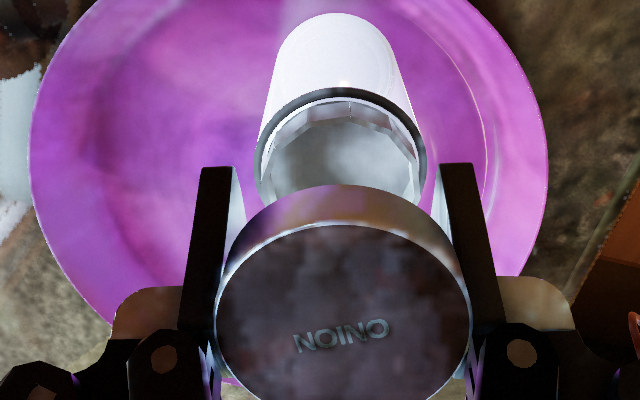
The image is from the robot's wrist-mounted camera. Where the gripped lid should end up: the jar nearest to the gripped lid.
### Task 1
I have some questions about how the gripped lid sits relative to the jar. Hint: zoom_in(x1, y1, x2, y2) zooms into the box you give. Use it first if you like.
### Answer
zoom_in(180, 0, 570, 390)
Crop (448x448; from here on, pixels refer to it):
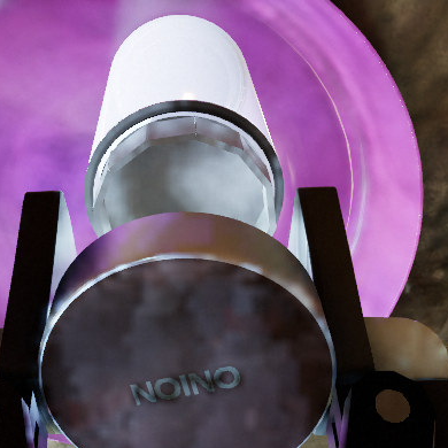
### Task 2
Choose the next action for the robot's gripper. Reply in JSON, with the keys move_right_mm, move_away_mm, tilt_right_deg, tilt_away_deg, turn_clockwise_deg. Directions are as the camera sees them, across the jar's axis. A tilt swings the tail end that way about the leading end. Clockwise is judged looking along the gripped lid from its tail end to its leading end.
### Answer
{"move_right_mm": 0.6, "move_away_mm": -0.8, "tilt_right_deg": 1, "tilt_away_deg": 1, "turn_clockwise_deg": 0}
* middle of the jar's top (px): (184, 219)
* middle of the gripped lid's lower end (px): (185, 331)
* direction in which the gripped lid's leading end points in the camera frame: [0.03, -0.47, 0.88]
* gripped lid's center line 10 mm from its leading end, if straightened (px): (187, 373)
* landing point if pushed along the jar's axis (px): (181, 223)
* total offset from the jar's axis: 0.9 mm
